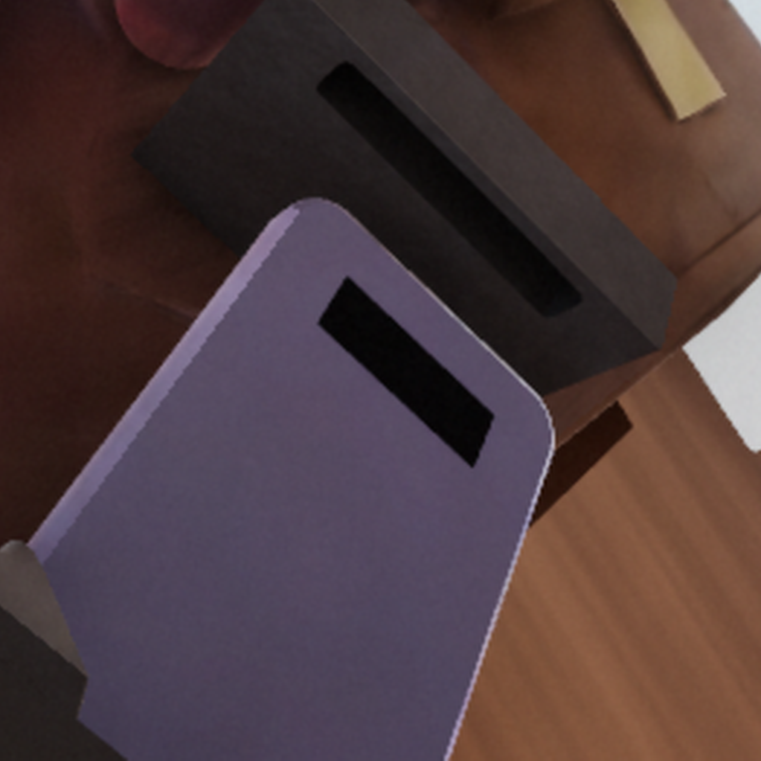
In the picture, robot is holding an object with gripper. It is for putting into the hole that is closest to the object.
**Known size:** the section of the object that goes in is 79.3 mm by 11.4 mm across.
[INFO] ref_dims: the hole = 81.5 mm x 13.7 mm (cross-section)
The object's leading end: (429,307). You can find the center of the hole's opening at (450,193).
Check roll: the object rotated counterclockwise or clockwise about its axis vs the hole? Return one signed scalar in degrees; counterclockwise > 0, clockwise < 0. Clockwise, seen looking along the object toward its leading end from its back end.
-1
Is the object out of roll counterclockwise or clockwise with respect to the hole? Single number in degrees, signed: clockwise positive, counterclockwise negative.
1
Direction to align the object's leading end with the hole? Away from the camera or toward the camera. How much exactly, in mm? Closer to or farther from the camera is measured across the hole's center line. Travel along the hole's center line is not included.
toward, 8.9 mm
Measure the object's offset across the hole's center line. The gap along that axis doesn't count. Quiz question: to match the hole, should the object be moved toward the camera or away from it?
Toward it
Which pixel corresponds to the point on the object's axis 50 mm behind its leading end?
(331,494)
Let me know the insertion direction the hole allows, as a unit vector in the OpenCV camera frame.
[0.44, -0.55, 0.71]
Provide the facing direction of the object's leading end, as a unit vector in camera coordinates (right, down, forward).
[0.46, -0.60, 0.65]
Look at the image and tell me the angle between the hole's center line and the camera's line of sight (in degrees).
40°
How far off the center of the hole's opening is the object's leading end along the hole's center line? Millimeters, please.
27.7 mm
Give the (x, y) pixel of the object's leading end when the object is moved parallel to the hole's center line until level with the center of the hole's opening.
(467,233)
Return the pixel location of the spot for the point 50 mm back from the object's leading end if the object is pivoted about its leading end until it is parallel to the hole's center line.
(337,485)
